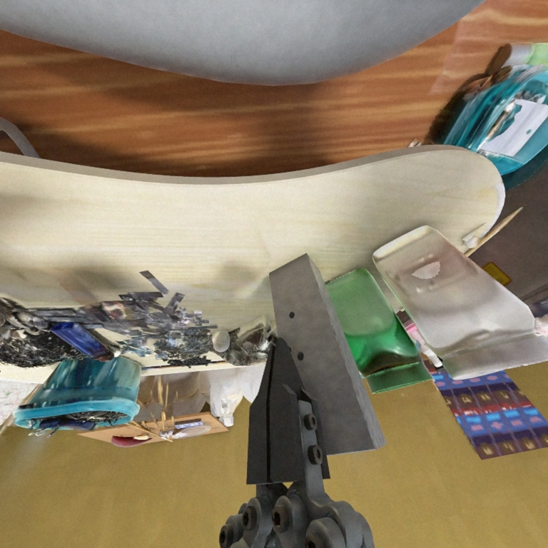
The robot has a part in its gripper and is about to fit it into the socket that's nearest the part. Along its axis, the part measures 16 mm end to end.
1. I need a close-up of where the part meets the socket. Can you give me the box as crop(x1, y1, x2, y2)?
crop(230, 300, 330, 400)
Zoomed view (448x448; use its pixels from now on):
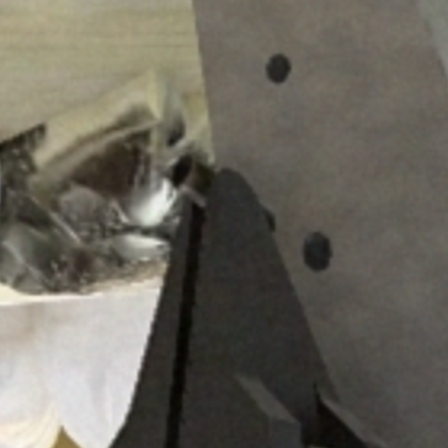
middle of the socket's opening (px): (316, 251)
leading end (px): (264, 225)
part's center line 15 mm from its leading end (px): (188, 175)
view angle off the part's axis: 52 degrees
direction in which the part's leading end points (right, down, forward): [0.71, 0.60, 0.37]
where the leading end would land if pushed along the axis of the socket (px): (317, 251)

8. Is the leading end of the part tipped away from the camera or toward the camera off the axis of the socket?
toward

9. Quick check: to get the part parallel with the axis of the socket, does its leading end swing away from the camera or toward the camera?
away
